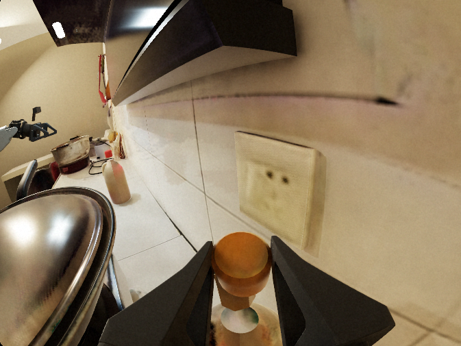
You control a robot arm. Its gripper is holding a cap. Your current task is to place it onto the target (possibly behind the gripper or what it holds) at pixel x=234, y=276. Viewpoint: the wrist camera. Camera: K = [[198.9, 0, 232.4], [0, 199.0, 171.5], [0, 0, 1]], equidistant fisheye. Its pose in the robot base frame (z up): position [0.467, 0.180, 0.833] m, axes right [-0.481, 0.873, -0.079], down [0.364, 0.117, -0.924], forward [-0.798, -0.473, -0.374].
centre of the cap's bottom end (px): (243, 273)
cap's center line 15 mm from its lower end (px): (243, 264)
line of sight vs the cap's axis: 21°
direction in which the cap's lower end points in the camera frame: [0.02, 0.77, 0.64]
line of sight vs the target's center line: 38°
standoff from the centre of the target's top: 7.0 mm
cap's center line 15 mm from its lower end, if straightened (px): (242, 257)
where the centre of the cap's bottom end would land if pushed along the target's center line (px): (243, 279)
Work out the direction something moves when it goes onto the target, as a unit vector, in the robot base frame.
[0.00, 0.00, -1.00]
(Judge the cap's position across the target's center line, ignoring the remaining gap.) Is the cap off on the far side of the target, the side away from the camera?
No
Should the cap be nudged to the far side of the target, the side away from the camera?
Yes
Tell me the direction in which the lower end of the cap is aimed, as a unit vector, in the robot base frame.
[-0.24, -0.19, -0.95]
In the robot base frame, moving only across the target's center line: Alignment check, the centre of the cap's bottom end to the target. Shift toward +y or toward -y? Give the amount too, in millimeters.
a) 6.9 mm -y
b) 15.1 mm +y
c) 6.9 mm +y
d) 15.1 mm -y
a
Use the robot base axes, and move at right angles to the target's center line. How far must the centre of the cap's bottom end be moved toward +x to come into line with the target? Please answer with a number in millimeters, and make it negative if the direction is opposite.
+0.7
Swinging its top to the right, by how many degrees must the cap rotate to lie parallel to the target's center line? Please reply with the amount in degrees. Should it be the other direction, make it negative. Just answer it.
-2
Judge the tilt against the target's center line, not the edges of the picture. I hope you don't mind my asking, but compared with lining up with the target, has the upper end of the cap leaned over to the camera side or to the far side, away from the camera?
Camera side
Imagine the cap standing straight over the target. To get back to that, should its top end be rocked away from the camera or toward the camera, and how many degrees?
Away from the camera, 18 degrees.
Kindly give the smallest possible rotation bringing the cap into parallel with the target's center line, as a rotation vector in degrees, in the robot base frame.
[11, -14, 0]
